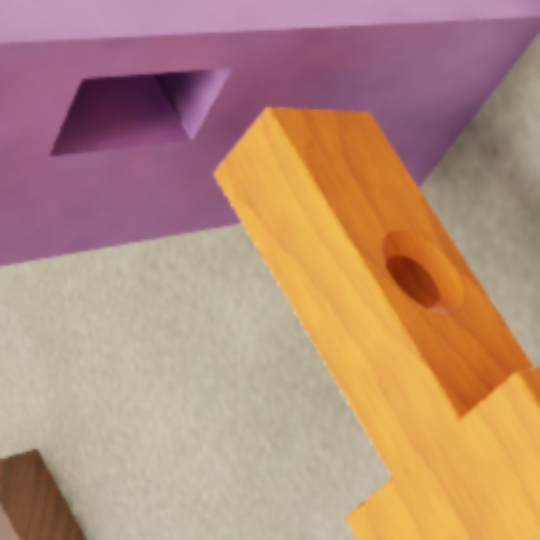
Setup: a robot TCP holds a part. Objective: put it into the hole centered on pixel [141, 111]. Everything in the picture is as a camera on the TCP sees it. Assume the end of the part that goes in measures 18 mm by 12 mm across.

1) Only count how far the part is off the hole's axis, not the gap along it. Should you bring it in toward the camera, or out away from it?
In toward the camera
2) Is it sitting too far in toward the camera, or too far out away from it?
Too far out away from it
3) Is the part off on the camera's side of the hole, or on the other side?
the other side
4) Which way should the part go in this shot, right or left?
It should go left.
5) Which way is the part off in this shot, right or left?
It's off to the right.
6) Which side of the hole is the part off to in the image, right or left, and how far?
Right, 13.4 mm
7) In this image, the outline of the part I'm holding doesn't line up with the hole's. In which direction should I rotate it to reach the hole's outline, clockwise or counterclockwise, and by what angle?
Counterclockwise, 11°.
